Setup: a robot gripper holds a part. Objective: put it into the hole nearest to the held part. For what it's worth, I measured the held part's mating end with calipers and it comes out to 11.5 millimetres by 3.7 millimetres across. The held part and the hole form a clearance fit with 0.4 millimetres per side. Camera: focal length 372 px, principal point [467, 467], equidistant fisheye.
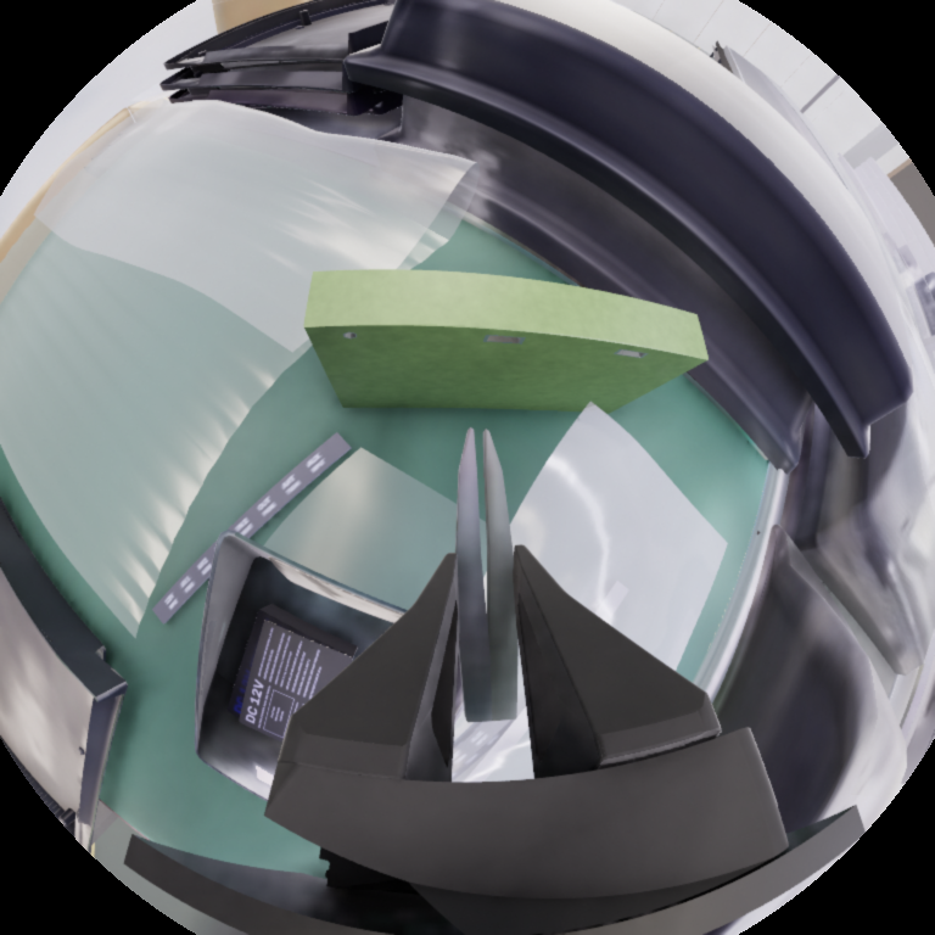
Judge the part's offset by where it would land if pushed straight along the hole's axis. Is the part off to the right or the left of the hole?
It's off to the left.
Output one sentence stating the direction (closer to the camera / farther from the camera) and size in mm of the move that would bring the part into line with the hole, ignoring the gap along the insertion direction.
Move it 2 mm farther from the camera.
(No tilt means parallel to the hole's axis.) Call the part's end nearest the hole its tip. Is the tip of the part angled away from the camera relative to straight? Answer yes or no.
yes
